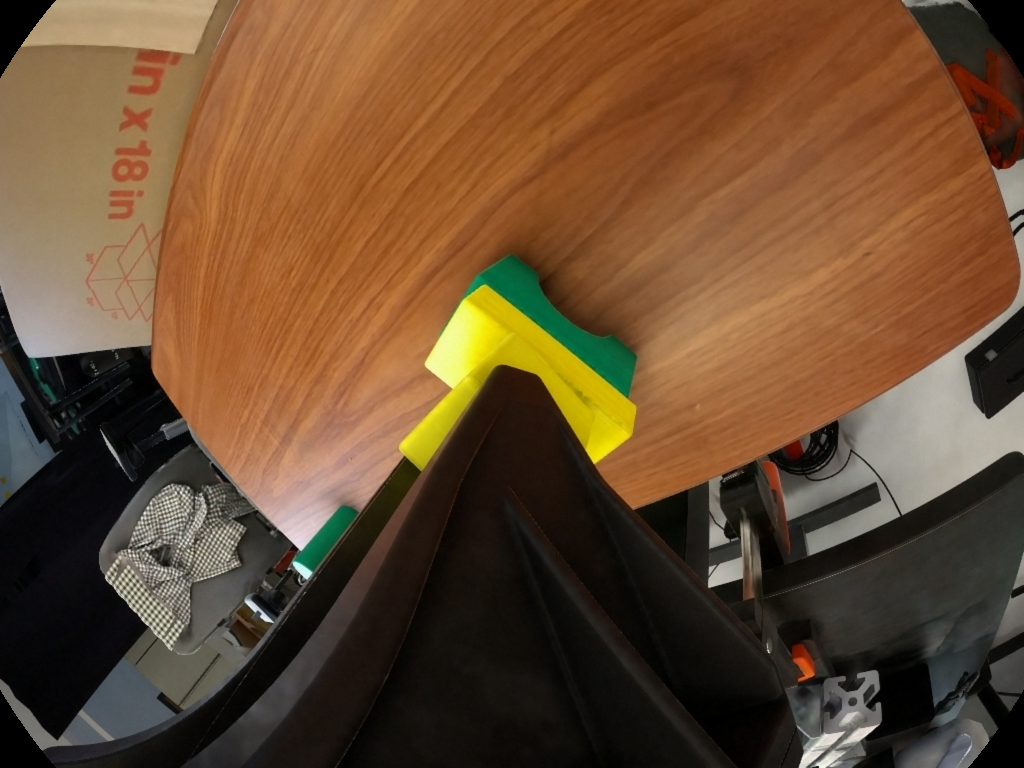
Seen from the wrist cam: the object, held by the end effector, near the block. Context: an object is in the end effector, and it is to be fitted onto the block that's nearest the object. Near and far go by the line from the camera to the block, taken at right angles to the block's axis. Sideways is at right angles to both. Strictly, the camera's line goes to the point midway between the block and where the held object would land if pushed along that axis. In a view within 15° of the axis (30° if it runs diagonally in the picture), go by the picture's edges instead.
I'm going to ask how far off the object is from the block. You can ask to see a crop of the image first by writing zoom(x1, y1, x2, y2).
zoom(320, 210, 690, 580)
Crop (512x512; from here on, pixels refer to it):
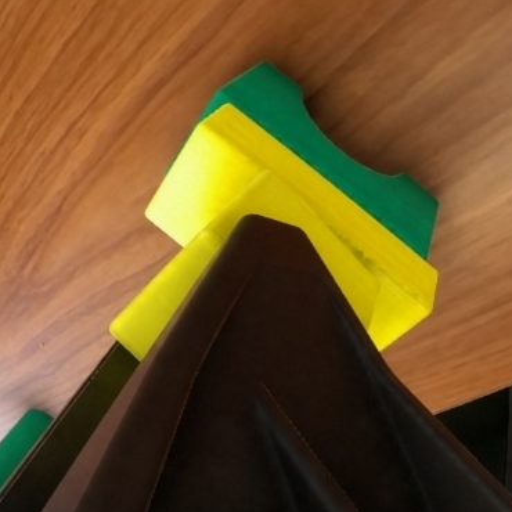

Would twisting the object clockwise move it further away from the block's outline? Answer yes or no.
Yes

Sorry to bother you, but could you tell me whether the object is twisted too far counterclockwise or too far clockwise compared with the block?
Clockwise

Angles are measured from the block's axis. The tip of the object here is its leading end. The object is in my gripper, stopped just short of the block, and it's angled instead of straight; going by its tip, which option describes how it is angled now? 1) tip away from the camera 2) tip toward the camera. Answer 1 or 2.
1

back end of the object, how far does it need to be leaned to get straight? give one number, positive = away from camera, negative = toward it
+6°

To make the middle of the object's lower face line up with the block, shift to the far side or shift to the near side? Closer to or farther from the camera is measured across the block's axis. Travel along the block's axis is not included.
far side

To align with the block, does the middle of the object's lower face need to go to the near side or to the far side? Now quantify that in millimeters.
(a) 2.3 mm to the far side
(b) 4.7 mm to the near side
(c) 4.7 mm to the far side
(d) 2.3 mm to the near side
c

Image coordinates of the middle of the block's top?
[280, 262]

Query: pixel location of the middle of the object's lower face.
[276, 269]

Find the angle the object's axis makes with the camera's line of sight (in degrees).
34

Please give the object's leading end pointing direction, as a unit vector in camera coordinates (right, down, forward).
[0.32, -0.42, 0.85]

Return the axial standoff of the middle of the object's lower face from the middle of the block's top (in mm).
8.4
